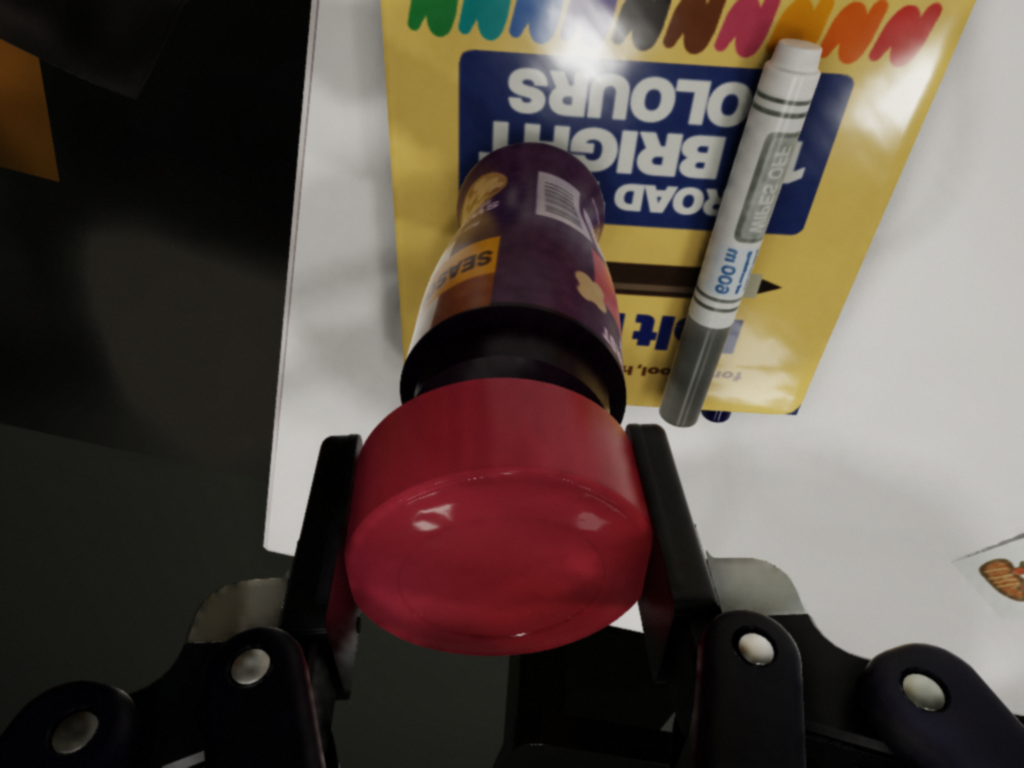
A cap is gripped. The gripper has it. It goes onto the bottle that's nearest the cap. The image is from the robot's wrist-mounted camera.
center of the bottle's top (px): (508, 437)
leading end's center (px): (496, 482)
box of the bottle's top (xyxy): [407, 355, 611, 504]
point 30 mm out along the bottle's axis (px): (497, 556)
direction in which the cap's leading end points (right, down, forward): [-0.06, -0.65, 0.76]
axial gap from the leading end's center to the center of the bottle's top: 19.4 mm
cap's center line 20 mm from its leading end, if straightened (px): (486, 577)
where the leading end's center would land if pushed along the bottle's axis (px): (504, 411)
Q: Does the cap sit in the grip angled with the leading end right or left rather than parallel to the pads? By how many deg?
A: left, 0.5 degrees
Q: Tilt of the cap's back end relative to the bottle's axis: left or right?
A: right
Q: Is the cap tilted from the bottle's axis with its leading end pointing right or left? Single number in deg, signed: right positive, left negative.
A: -6.9
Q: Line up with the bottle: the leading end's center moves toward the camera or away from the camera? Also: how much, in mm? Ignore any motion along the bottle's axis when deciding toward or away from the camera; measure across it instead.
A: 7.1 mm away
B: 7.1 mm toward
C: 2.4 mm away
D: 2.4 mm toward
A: A
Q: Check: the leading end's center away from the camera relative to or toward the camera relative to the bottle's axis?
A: toward
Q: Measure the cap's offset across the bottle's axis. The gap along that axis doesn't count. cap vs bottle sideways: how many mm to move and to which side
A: 1.4 mm, right
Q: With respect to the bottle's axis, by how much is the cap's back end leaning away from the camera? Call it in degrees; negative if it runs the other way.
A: +0.8
